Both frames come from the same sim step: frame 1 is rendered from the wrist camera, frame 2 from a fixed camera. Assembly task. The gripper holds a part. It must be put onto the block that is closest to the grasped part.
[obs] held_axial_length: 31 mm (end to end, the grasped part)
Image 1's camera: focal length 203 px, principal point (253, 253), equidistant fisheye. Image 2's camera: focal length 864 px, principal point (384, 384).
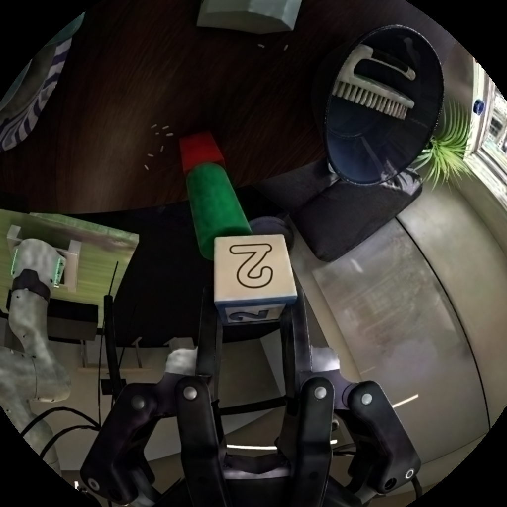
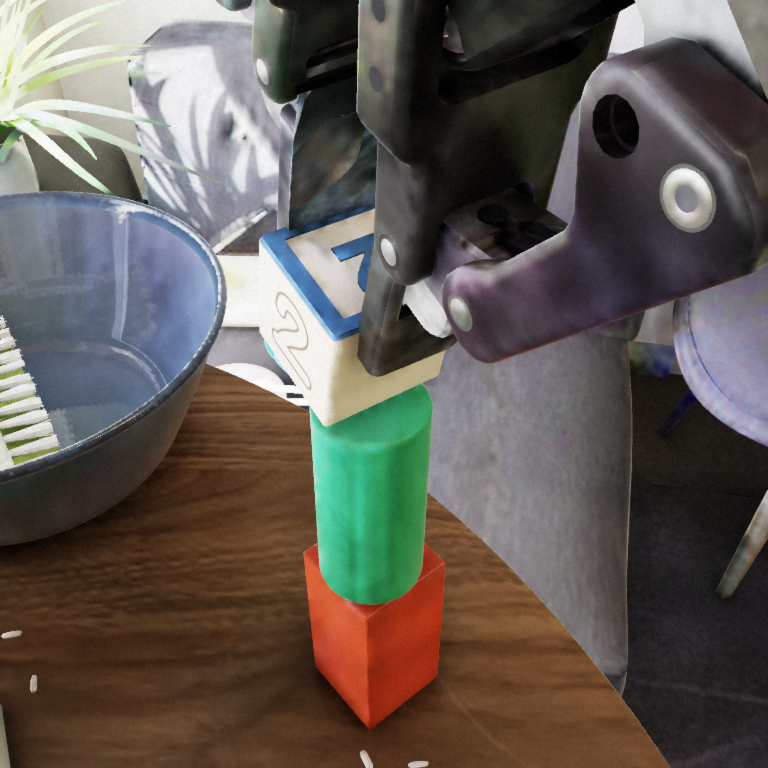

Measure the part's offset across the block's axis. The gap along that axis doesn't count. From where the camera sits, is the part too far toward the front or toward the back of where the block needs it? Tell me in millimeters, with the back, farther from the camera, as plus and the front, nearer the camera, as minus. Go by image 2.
+6.9 mm

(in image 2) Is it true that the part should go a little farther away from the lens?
No

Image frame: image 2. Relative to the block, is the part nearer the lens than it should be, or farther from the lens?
Farther

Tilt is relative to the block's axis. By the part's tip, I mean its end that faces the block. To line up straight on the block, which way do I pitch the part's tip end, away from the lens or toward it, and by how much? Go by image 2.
Toward the lens, 12°

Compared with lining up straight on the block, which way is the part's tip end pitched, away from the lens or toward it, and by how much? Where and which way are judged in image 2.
Away from the lens, 12°

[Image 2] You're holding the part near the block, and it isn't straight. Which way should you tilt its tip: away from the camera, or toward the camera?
toward

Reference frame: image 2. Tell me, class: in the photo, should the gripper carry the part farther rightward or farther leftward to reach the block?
It should carry it farther rightward.

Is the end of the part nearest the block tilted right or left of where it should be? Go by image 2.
left

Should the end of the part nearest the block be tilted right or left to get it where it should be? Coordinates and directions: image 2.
right

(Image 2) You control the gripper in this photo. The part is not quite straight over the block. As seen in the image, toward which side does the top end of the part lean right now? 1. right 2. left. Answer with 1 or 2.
1
